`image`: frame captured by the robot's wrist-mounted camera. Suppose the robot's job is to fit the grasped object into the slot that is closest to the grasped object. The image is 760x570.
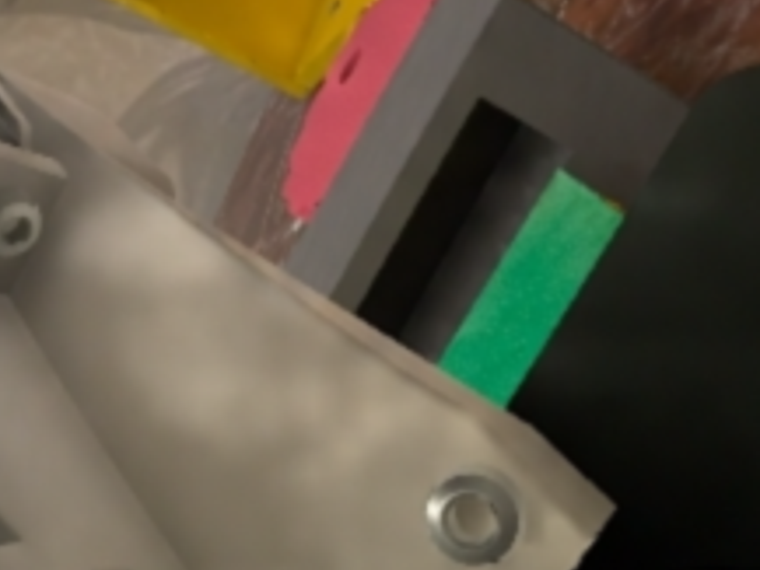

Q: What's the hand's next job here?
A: Shift the grasped object 13.0 mm left and 11.7 mm up in the image. Then push it straight in.
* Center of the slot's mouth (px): (444,266)
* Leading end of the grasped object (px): (513,321)
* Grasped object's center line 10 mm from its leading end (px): (528,338)
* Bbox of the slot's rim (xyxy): [315, 95, 574, 423]
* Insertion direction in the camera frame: [-0.37, -0.28, 0.88]
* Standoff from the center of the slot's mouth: 8.5 mm
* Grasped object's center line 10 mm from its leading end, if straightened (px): (528,338)
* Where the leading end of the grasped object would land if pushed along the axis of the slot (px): (501,307)
